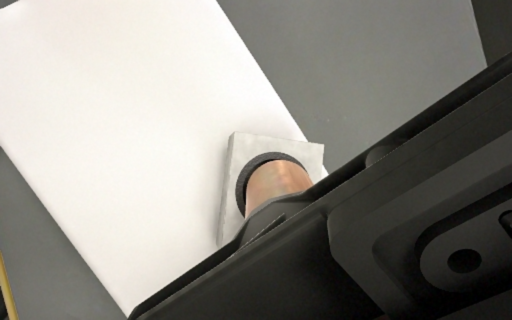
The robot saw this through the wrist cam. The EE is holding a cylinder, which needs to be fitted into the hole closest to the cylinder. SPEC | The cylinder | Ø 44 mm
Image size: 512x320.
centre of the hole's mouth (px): [274, 191]
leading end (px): [279, 191]
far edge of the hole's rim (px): [305, 196]
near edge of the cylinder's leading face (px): [247, 184]
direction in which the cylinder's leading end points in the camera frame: [-0.01, -0.27, 0.96]
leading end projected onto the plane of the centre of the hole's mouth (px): [275, 190]
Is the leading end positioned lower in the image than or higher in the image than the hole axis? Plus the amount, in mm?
0.5 mm higher
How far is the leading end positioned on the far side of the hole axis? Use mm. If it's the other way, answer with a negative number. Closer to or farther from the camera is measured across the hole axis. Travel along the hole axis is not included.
0.1
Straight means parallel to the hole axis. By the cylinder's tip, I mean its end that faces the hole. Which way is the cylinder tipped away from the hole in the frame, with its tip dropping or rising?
rising
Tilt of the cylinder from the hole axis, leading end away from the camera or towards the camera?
away
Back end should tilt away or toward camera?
away
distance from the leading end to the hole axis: 0.5 mm
